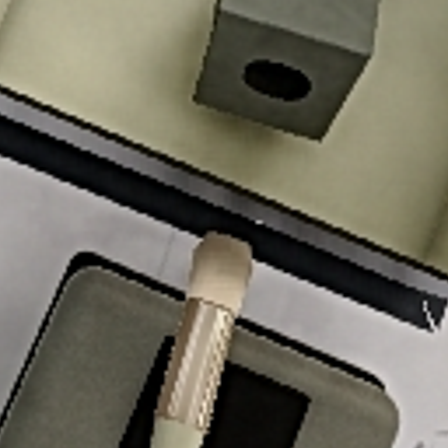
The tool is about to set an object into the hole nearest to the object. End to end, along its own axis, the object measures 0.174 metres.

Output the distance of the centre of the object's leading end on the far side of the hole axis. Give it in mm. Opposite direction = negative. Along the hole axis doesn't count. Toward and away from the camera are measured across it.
-1.7
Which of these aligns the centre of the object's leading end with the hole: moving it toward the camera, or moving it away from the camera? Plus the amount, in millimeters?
Away, 1.7 mm
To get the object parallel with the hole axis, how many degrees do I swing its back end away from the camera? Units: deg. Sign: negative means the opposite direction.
2
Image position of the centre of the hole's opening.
[276, 81]
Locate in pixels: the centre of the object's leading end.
[228, 241]
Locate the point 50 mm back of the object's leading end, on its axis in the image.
[178, 432]
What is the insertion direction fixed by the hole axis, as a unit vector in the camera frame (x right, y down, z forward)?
[0.28, -0.76, 0.59]
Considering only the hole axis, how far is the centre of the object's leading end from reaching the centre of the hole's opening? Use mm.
62.2 mm
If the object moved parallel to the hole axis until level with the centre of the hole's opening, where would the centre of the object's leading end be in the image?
[270, 76]
